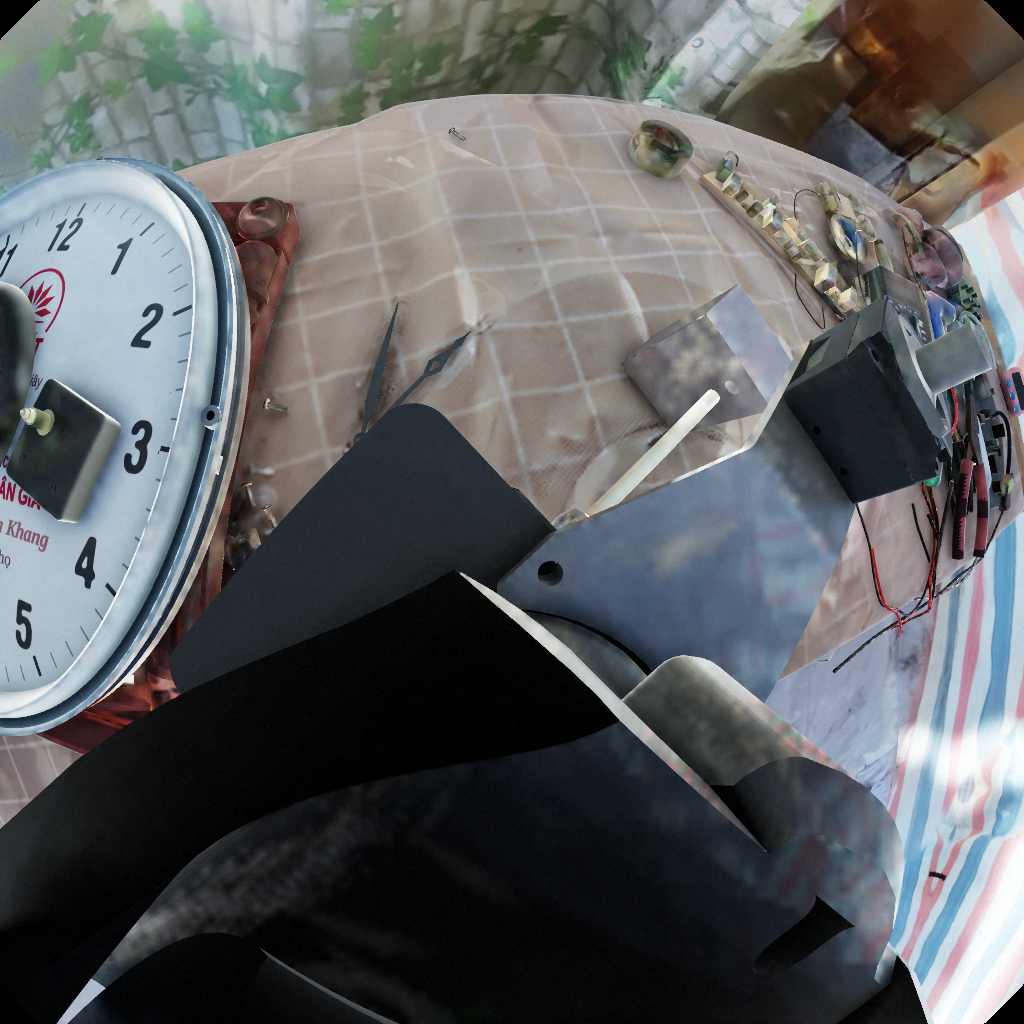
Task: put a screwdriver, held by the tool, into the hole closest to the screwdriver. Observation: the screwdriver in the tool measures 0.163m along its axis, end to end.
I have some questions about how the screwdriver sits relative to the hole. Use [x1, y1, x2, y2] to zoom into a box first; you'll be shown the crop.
[680, 350, 780, 450]
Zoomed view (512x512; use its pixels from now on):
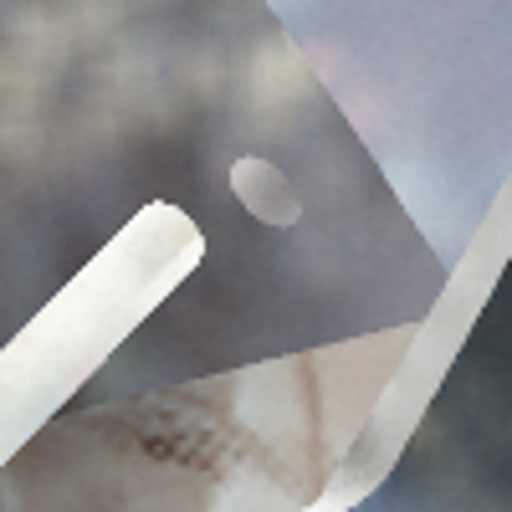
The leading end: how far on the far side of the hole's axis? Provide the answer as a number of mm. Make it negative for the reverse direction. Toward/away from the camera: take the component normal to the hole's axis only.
-0.1
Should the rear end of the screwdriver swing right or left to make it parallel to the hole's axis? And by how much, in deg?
1° left
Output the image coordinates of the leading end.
(172, 232)
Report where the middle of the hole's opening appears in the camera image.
(265, 192)
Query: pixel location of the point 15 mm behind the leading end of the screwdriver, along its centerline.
(78, 338)
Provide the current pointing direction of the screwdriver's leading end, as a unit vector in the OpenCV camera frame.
[0.70, -0.68, 0.21]
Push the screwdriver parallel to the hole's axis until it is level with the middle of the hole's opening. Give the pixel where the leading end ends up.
(235, 163)
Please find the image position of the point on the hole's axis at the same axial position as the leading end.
(203, 262)
